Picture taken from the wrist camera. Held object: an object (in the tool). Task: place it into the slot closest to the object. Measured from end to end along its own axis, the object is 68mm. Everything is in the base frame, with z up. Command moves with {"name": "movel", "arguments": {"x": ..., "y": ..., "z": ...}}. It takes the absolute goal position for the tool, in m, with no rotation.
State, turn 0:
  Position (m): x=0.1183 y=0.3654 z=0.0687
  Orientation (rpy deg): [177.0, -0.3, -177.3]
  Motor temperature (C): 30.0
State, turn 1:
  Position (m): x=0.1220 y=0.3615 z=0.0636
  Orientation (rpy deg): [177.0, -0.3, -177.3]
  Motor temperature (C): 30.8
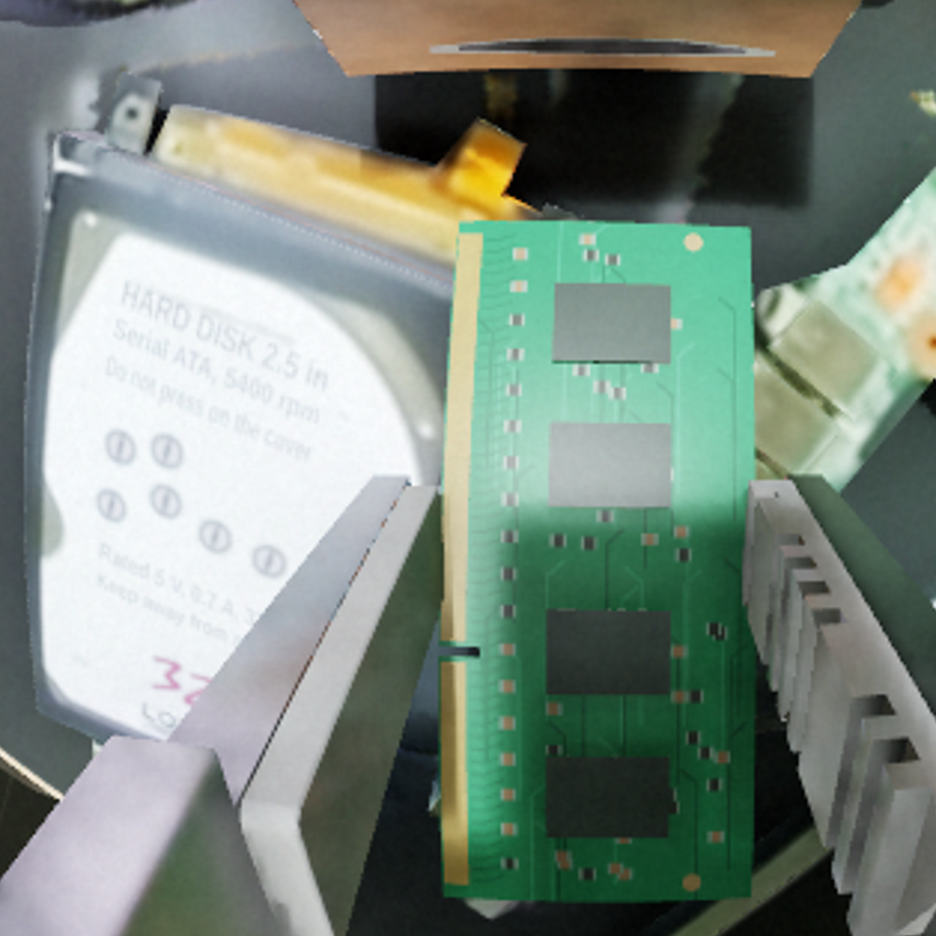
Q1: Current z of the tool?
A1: 0.0636
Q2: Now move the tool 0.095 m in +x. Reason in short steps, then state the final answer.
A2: Now at x=0.1220 y=0.3615 z=0.0636
Move by x=0.0950 y=0.0000 z=0.0000
x: 0.1220 + 0.0950 = 0.2170
y: 0.3615 + 0.0000 = 0.3615
z: 0.0636 + 0.0000 = 0.0636
Answer: {"name": "movel", "arguments": {"x": 0.2170, "y": 0.3615, "z": 0.0636}}
